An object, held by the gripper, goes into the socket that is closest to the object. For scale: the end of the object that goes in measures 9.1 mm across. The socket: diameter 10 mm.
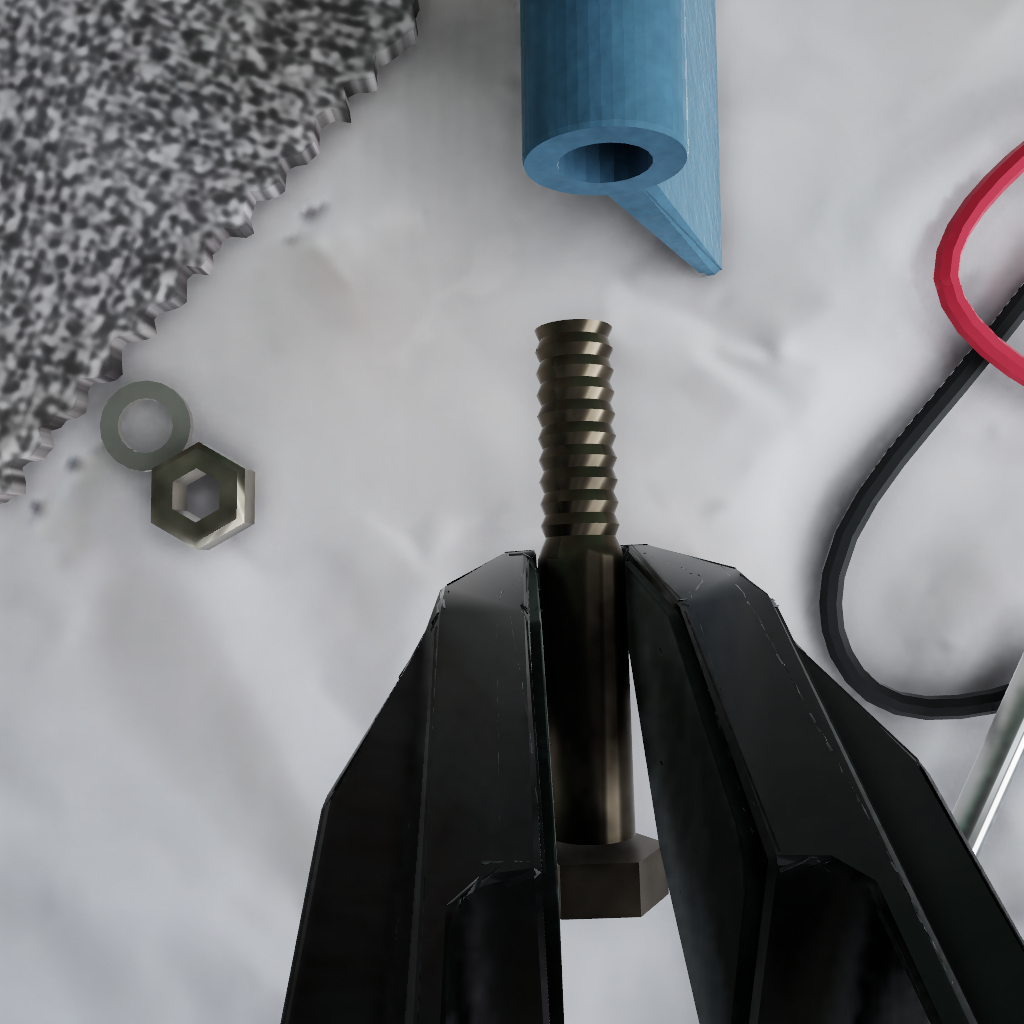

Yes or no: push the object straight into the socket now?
No. Move the object 3.7 mm right and 2.6 mm toward the camera. Then push it straight in.
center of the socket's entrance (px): x=604, y=163
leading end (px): x=573, y=330
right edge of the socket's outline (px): x=653, y=161
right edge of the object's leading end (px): x=612, y=328
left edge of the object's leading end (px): x=534, y=332
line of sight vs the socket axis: 67 degrees
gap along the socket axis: 17.0 mm
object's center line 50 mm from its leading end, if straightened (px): x=581, y=801
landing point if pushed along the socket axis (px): x=570, y=175
